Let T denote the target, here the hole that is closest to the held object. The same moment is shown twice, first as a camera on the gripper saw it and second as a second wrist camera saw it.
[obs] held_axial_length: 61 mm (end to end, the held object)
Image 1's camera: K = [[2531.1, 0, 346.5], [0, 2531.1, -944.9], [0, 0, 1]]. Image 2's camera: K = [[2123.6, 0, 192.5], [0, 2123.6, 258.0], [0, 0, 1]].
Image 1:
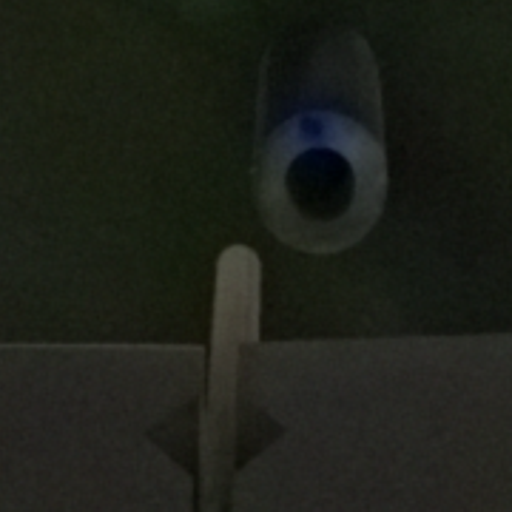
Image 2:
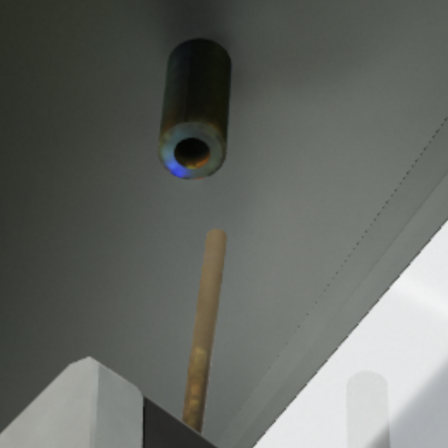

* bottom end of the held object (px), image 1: (238, 265)
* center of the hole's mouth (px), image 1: (320, 184)
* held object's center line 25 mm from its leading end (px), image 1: (227, 497)
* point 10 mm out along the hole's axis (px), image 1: (321, 262)
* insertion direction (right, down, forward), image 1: [-0.01, 0.08, 1.00]
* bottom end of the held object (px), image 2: (217, 235)
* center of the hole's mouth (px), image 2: (192, 153)
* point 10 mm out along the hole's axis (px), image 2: (187, 211)
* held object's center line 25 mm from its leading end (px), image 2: (193, 411)
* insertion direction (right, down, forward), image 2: [0.05, -0.60, 0.80]
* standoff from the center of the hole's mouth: 10.3 mm
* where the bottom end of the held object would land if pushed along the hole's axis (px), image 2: (220, 174)
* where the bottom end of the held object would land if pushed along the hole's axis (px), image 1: (244, 185)
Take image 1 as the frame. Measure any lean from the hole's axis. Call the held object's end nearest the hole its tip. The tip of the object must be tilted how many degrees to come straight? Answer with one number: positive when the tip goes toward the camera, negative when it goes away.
+3°
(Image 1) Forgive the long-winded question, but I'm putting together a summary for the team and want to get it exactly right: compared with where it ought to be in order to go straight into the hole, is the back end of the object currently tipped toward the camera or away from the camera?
Toward
